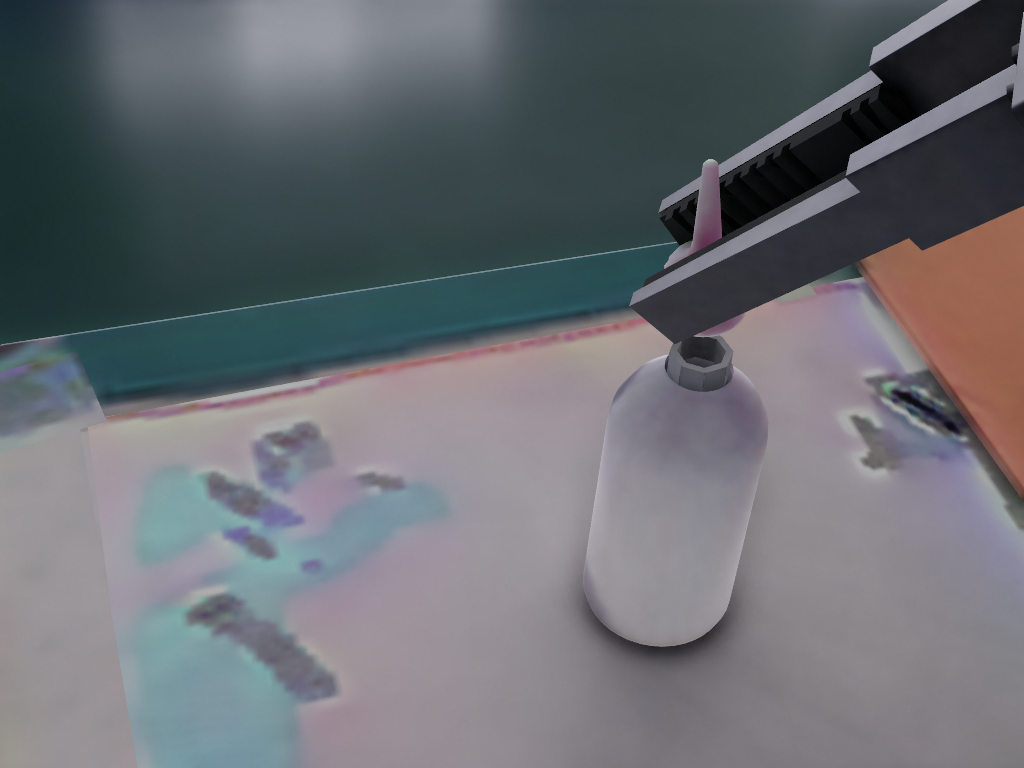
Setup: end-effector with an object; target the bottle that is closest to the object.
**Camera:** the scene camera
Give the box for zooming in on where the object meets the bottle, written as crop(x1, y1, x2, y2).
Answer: crop(510, 110, 820, 420)
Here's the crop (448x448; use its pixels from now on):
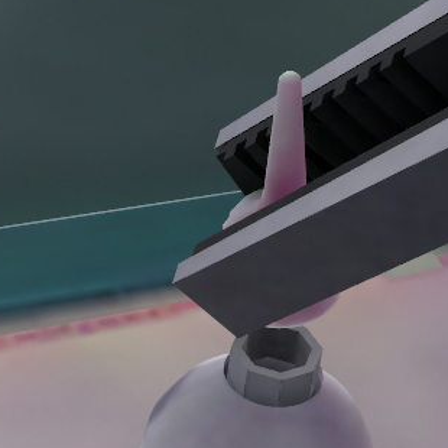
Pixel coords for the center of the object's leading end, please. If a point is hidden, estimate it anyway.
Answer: (280, 289)
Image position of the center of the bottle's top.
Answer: (276, 348)
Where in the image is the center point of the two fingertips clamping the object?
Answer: (234, 229)
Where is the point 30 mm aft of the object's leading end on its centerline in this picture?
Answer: (287, 109)
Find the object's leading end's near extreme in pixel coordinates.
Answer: (274, 329)
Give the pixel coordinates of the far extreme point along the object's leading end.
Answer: (286, 250)
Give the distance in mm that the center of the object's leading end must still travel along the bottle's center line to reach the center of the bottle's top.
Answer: 10.1 mm
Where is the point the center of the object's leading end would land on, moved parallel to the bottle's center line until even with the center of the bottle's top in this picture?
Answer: (271, 343)
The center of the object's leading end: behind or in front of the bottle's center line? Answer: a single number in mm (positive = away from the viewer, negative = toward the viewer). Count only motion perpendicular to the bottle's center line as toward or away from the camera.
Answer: 0.8
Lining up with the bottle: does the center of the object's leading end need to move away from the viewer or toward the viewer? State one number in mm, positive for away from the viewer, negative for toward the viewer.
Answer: -0.8
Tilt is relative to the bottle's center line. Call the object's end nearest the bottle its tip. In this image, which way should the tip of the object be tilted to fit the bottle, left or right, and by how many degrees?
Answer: Left, 5 degrees
